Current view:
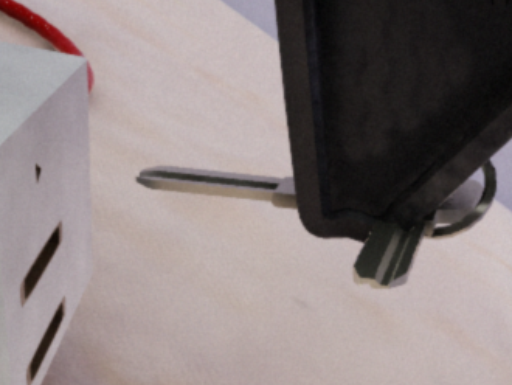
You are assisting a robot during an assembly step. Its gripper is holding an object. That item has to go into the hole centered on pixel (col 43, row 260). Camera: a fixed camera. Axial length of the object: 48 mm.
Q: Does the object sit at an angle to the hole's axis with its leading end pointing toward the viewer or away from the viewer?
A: away
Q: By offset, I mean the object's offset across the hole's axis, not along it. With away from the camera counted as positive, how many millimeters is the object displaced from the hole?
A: 3 mm
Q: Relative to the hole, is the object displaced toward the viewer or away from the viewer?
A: Away from the viewer
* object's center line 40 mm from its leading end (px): (438, 207)
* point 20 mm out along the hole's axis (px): (210, 278)
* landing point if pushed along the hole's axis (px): (53, 163)
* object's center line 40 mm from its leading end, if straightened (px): (431, 218)
